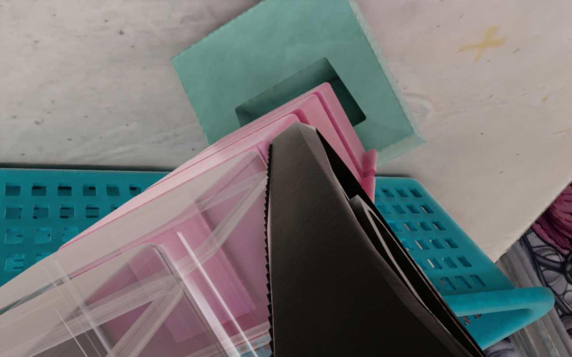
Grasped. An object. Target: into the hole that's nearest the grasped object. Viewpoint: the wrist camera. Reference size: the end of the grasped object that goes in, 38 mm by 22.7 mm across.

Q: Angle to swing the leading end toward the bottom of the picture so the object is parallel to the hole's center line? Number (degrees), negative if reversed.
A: 12

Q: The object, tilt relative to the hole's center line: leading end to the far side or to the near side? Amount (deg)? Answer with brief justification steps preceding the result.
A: Leading end at x=294, y=146
50 mm back along its center line: x=253, y=200
If it were straight, that would be at x=212, y=132
The difference has a component of 51.9 px to the near side
At about 5.01 px/mm, that's 51.9 / 5.01 = 10.4 mm
Its back end leans asin(10.4 / 50) = 12° that way, so its leading end points to the far side
Answer: 12° to the far side

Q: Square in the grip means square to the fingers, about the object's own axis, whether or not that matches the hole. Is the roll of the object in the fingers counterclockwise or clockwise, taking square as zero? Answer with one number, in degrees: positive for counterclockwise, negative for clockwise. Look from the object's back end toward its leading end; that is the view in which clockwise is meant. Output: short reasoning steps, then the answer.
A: Across its leading end, its midline runs from x=273, y=109 to x=314, y=183
Square in the fingers, that would run from x=270, y=112 to x=317, y=181
So it's rolled about 6° clockwise
Answer: -6

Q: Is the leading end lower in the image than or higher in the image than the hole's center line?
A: lower

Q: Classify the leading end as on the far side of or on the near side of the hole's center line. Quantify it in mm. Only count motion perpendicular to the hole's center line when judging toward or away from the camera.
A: 10.4 mm to the near side

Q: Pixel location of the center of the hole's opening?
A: x=295, y=115

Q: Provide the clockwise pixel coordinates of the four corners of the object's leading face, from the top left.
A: x=222, y=137, x=327, y=80, x=368, y=156, x=263, y=208

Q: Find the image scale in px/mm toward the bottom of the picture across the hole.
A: 3.2

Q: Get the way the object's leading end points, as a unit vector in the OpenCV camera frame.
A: [0.16, -0.25, 0.95]

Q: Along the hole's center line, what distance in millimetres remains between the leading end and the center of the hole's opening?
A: 24.9 mm

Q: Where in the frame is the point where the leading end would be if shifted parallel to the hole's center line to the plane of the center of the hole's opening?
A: x=318, y=151

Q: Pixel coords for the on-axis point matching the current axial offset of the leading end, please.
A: x=267, y=105
